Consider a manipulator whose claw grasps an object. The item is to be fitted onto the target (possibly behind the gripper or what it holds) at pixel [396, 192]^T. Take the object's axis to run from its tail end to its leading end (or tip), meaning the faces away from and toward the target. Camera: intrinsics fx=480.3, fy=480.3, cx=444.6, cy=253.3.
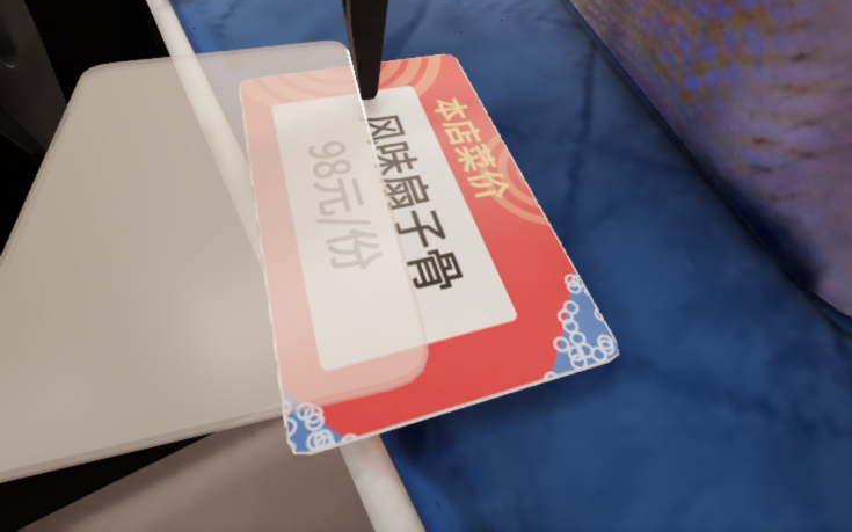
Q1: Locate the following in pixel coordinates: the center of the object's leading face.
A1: [213, 183]
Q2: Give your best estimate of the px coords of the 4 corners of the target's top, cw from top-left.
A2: [235, 78], [454, 51], [629, 357], [286, 464]
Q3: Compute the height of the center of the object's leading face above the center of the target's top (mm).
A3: 5.6
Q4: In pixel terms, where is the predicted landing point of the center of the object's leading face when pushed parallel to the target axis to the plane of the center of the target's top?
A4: [223, 204]
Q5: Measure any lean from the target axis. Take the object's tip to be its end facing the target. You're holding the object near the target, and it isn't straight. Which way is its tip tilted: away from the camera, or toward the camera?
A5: toward
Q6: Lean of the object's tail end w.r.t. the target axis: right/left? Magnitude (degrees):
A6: 1° left
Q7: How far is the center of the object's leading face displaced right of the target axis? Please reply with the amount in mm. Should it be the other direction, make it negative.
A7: -32.7
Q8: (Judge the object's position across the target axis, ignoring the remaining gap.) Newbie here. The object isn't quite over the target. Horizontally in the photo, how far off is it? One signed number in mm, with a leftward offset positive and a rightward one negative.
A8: +32.7 mm
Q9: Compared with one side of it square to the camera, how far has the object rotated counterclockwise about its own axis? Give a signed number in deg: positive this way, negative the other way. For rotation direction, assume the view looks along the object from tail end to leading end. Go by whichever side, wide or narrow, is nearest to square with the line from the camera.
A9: -17
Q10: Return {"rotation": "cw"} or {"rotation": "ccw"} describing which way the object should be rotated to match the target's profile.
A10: {"rotation": "ccw"}
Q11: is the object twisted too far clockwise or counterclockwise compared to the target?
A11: clockwise
